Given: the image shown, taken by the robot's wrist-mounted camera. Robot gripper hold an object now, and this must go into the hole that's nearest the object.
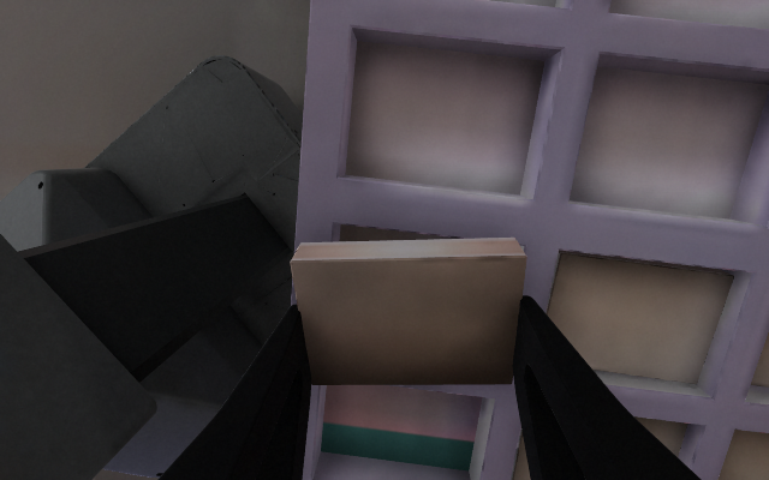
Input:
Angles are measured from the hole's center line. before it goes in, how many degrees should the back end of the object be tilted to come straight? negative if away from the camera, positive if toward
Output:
+13°
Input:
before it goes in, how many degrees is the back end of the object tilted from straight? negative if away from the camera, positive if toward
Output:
-13°
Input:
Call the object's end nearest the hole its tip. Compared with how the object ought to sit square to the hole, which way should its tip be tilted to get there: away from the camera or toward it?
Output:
Away from the camera
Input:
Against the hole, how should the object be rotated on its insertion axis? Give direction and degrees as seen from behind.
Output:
Clockwise 9°
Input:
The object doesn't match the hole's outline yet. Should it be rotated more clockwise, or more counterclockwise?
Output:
It should be rotated more clockwise.
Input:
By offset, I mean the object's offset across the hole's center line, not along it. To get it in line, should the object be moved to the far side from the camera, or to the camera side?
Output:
To the far side from the camera, 5.2 mm.
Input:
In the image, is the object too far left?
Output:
Yes
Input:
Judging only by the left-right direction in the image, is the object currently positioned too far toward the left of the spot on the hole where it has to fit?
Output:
Yes
